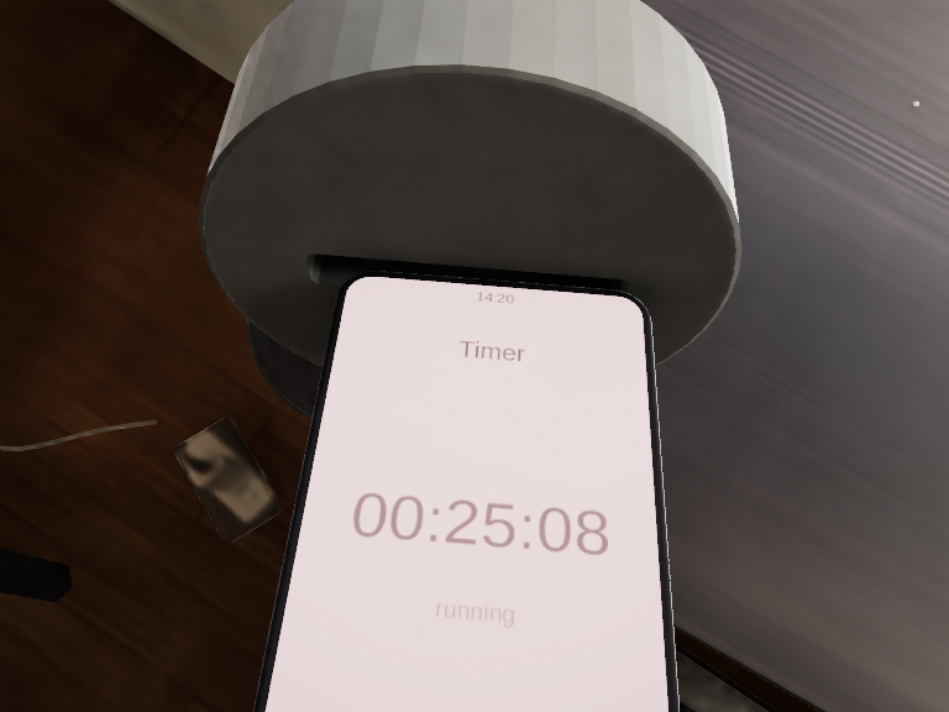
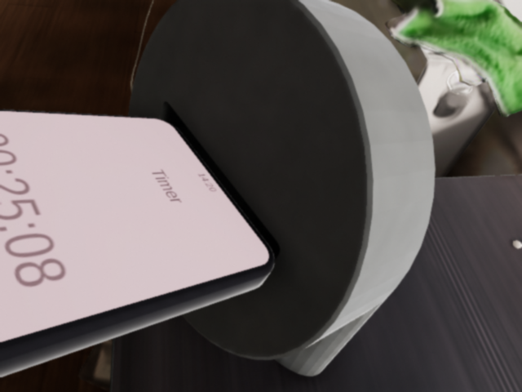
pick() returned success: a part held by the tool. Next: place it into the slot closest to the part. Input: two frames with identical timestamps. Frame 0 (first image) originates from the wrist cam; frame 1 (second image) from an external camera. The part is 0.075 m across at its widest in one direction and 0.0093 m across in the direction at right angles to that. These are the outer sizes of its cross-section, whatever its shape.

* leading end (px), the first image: (495, 289)
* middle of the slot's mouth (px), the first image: (467, 282)
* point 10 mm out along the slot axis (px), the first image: (464, 315)
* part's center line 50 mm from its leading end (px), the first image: (483, 474)
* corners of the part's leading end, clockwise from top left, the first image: (358, 266), (634, 288), (626, 311), (360, 289)
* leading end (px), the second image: (216, 191)
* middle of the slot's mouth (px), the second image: (210, 177)
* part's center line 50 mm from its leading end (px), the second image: (65, 207)
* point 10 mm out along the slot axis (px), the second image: (186, 180)
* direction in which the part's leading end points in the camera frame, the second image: [0.70, -0.09, 0.71]
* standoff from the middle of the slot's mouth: 1.4 mm
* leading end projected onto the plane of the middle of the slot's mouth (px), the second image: (220, 190)
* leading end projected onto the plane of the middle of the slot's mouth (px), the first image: (495, 284)

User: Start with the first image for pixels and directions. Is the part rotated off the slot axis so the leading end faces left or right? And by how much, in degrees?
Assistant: 0°

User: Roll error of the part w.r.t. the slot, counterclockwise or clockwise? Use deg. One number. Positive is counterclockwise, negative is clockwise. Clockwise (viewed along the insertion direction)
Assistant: 1

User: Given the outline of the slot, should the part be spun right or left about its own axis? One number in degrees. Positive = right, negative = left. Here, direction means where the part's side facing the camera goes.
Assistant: 1

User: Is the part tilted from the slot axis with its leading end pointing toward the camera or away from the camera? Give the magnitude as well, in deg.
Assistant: away, 3°

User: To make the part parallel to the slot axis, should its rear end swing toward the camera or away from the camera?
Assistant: away

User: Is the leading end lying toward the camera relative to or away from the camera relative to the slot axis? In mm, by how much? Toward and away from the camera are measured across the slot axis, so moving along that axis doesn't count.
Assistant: away, 0.1 mm

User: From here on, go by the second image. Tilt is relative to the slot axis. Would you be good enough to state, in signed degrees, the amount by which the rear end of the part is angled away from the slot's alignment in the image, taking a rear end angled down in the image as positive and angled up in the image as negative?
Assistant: -2°

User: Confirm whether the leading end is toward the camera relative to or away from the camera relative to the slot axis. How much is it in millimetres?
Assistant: toward, 4.7 mm

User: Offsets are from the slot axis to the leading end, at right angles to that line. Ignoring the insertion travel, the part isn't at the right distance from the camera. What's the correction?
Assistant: Move it farther from the camera.
